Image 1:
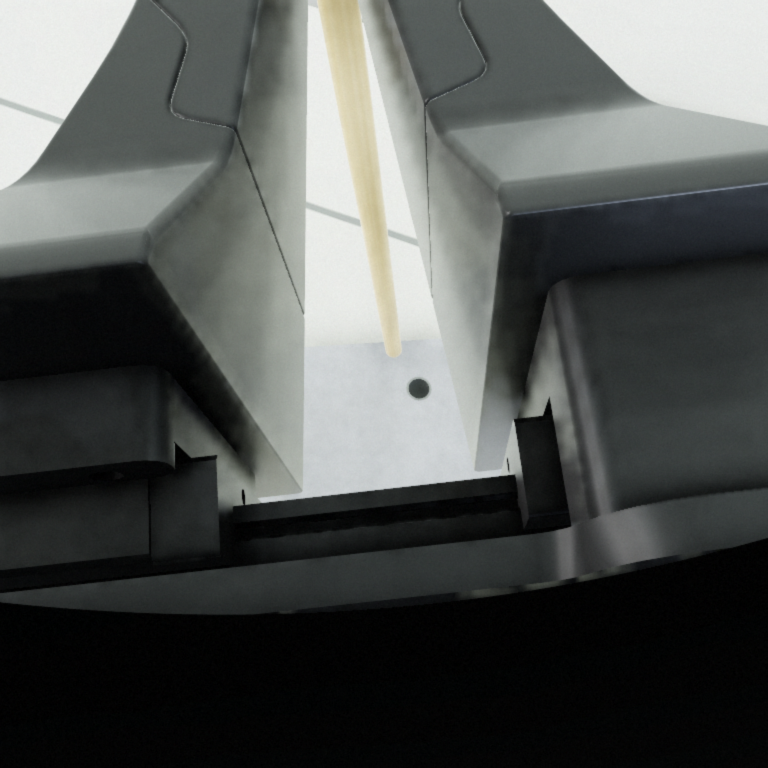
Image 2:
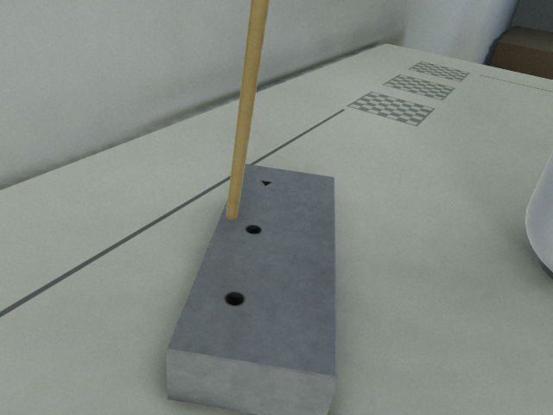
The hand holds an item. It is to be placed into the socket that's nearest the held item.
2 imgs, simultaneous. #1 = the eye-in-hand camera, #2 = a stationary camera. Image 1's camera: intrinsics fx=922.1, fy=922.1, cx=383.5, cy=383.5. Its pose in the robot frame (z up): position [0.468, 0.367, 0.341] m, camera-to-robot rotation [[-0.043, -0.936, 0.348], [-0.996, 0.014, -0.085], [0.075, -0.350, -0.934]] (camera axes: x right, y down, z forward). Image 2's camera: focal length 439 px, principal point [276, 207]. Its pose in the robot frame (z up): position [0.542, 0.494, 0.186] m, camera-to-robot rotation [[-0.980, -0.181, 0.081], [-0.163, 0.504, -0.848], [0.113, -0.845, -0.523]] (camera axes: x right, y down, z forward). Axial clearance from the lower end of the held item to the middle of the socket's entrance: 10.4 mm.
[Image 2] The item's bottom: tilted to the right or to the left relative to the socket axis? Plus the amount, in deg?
3° left

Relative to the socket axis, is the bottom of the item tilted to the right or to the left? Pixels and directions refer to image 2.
left

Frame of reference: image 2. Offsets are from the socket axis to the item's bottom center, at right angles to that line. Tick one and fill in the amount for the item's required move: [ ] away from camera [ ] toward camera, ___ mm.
Away from camera, 6.7 mm

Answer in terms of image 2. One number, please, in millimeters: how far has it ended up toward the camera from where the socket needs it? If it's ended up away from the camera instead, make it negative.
+6.7 mm

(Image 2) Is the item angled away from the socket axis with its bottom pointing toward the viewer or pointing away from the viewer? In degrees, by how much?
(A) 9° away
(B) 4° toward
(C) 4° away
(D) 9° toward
A

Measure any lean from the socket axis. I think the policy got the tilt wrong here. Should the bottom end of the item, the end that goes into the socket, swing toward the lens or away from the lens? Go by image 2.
toward
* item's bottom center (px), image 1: [393, 350]
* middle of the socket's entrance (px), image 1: [418, 388]
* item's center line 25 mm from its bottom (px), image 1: [389, 323]
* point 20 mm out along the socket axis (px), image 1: [426, 365]
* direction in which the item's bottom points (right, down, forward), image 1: [0.06, 0.27, 0.96]
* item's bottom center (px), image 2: [231, 216]
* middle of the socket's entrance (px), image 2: [253, 229]
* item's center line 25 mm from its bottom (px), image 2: [237, 169]
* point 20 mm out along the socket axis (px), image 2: [257, 191]
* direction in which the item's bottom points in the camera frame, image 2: [-0.16, 0.75, 0.64]
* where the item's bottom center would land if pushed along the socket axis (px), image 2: [230, 236]
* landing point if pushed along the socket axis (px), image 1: [391, 363]

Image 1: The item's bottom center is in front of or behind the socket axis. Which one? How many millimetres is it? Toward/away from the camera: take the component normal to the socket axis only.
5.9 mm behind

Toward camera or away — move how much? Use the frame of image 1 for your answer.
5.9 mm toward the camera.
